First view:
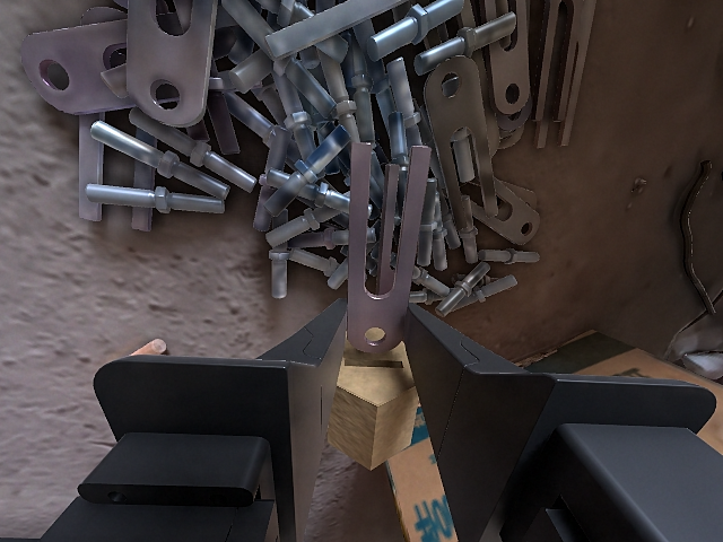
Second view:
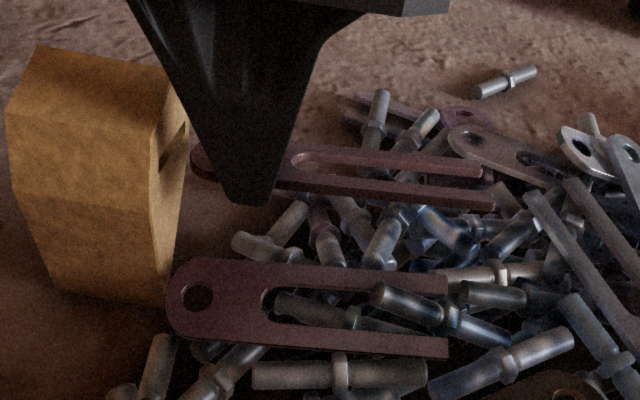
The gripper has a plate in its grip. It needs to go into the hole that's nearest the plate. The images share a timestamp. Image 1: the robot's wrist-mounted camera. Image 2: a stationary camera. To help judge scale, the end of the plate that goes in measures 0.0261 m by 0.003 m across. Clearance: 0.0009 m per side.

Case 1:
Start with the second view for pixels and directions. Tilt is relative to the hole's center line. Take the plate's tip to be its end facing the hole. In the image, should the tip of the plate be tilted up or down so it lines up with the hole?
up
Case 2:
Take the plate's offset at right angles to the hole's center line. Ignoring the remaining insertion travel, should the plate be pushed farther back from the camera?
No.
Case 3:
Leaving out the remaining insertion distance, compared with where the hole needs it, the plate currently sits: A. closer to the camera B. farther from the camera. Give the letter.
B
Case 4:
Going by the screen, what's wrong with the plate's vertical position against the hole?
It's low
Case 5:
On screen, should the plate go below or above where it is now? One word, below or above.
above
